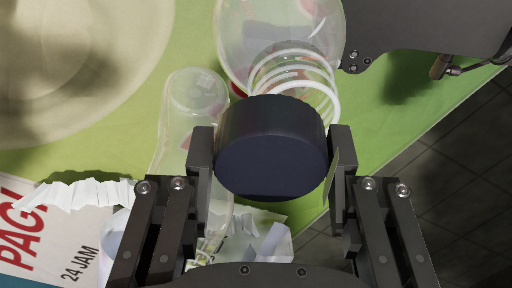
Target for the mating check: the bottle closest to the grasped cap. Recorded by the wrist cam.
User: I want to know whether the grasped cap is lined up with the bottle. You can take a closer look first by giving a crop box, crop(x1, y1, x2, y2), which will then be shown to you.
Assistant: crop(150, 20, 410, 280)
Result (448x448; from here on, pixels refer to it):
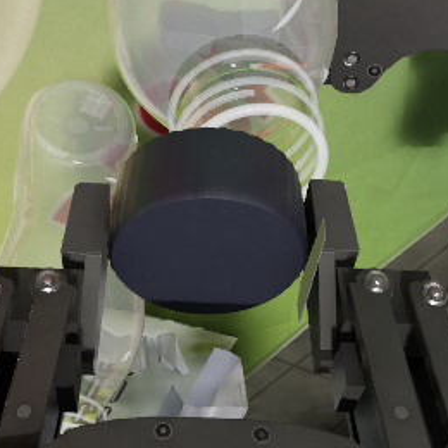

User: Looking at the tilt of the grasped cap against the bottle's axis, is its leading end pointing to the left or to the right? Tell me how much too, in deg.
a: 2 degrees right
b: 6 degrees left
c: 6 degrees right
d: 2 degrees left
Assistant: c

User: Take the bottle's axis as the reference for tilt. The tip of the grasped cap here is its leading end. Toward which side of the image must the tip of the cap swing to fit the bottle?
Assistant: Left

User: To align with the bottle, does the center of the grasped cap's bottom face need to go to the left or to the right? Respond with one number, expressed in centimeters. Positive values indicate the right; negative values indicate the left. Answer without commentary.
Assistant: 1.12

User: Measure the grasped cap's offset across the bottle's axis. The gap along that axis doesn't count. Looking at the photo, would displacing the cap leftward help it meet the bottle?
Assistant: No

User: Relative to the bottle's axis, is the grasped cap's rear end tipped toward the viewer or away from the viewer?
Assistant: Away

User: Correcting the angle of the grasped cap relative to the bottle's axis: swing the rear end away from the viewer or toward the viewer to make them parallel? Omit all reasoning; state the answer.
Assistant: Toward

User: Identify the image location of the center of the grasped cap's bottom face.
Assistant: (207, 196)

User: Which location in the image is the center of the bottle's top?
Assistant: (254, 169)

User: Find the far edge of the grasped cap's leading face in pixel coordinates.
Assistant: (220, 252)

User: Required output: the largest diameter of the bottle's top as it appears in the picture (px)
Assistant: 150

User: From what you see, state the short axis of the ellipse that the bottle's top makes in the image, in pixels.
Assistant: 113

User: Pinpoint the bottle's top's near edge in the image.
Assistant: (246, 108)

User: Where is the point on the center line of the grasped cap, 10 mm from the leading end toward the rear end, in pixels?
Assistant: (207, 231)

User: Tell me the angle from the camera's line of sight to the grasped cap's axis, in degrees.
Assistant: 48

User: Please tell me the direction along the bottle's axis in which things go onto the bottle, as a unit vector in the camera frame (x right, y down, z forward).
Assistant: [-0.06, -0.68, 0.73]

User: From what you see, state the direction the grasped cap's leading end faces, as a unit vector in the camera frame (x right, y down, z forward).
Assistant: [0.02, -0.76, 0.65]

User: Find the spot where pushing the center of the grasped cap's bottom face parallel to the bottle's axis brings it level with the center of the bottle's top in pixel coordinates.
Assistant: (204, 173)

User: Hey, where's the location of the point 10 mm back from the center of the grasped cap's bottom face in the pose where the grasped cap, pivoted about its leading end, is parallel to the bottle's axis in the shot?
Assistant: (211, 228)
